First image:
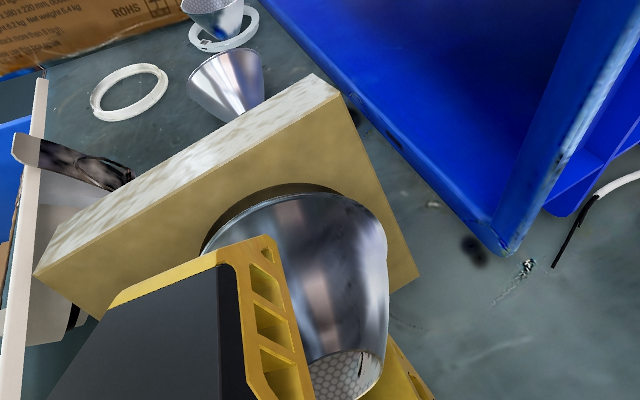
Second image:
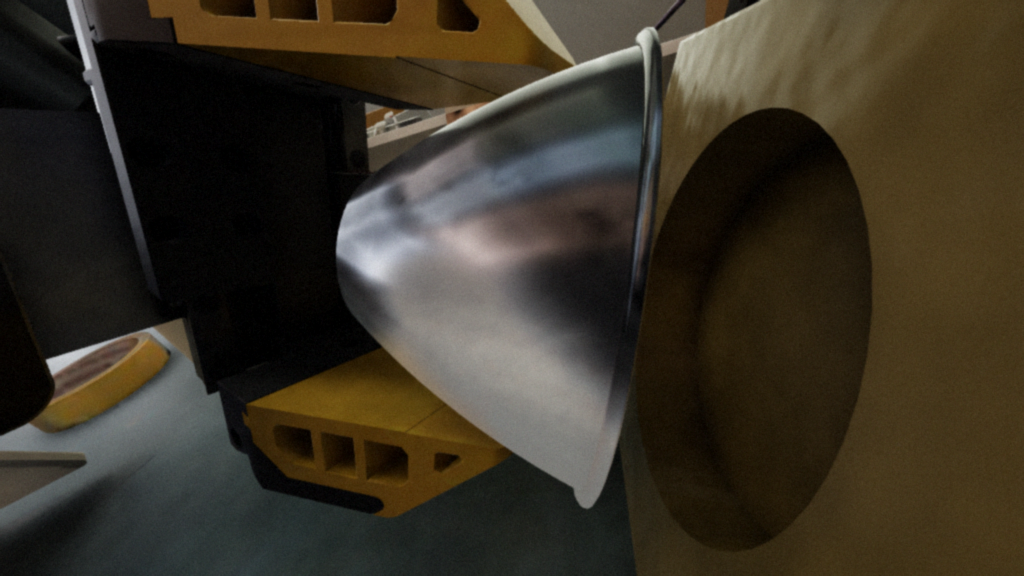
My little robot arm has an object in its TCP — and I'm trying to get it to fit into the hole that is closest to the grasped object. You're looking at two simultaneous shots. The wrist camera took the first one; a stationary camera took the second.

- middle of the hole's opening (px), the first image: (288, 259)
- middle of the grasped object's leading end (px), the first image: (296, 274)
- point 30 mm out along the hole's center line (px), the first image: (307, 308)
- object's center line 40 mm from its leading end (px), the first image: (328, 367)
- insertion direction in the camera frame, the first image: [-0.31, -0.48, 0.82]
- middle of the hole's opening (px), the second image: (692, 318)
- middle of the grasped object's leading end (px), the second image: (604, 276)
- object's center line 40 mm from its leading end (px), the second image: (408, 254)
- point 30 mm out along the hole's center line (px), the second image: (545, 297)
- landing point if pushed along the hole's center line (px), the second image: (711, 291)
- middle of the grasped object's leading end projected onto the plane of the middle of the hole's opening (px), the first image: (285, 245)
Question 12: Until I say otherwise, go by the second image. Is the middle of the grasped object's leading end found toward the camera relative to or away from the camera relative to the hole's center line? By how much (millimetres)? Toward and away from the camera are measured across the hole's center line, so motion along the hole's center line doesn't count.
toward, 6.2 mm
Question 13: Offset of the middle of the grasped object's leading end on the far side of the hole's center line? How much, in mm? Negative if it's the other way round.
-6.2
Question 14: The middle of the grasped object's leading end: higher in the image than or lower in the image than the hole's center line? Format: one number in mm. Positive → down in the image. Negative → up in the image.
-5.7
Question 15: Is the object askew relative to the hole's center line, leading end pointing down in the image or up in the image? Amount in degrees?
up, 1°
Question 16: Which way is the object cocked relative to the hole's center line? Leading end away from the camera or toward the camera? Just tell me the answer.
toward
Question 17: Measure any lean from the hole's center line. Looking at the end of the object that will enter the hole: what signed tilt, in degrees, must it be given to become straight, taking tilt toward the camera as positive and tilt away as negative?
-4°
